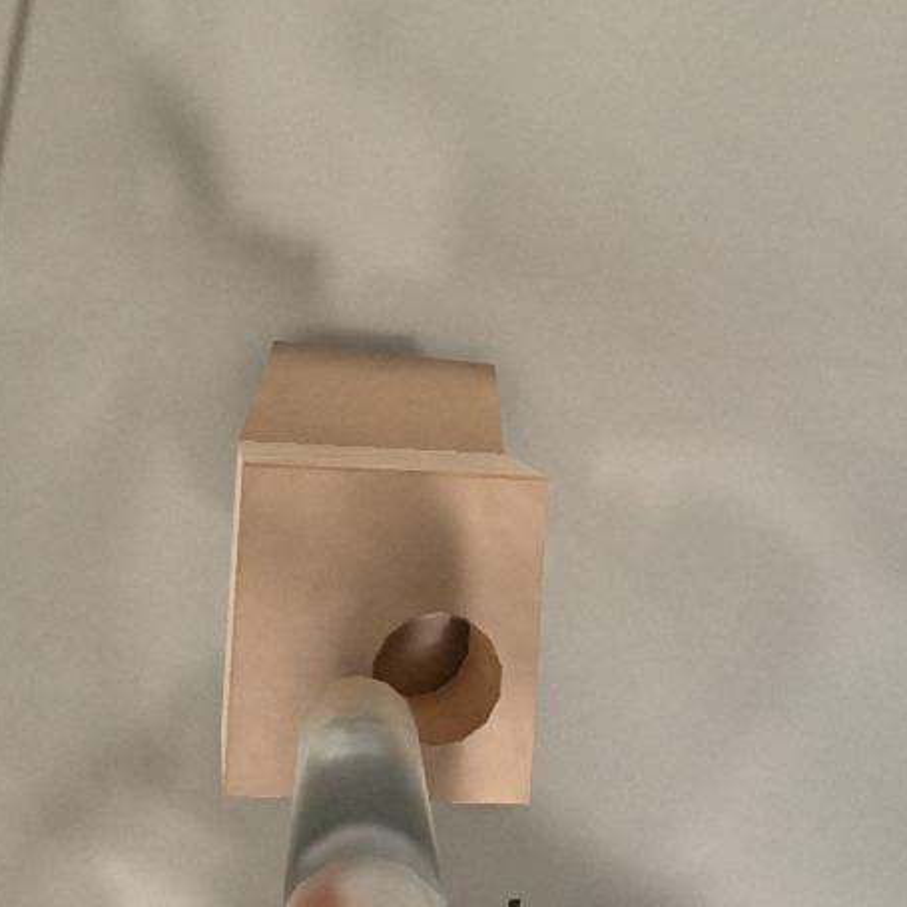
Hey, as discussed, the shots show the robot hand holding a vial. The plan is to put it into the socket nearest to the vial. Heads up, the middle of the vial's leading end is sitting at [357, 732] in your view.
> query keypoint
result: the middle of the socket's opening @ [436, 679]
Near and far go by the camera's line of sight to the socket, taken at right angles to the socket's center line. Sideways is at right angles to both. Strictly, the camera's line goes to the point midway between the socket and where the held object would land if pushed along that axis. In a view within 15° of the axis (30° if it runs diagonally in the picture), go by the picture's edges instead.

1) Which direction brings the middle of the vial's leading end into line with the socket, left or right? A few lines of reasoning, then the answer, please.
Leading end at [357, 732], socket at [436, 679]
Gap along the axis ≈ 13.7 mm
Pushed straight in, it lands at [346, 698]
Its miss has a component of 90.5 px left
Scale that way ≈ 7.4 px/mm
Offset = 90.5 / 7.4 = 12.2 mm
=> right
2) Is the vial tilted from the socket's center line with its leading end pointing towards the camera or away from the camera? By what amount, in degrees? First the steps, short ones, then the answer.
Leading end at [357, 732]
30 mm back along its center line: [361, 829]
If it were straight, that would be at [390, 830]
The difference has a component of 13.0 px towards the camera
At about 9.78 px/mm, that's 13.0 / 9.78 = 1.3 mm
Its tail end leans asin(1.3 / 30) = 2° that way, so its leading end points away from the camera
=> 2 degrees away
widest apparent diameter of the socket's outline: 135 px
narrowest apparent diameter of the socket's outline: 129 px
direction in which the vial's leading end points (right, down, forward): [0.03, 0.02, 1.00]
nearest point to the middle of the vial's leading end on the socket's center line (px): [455, 710]
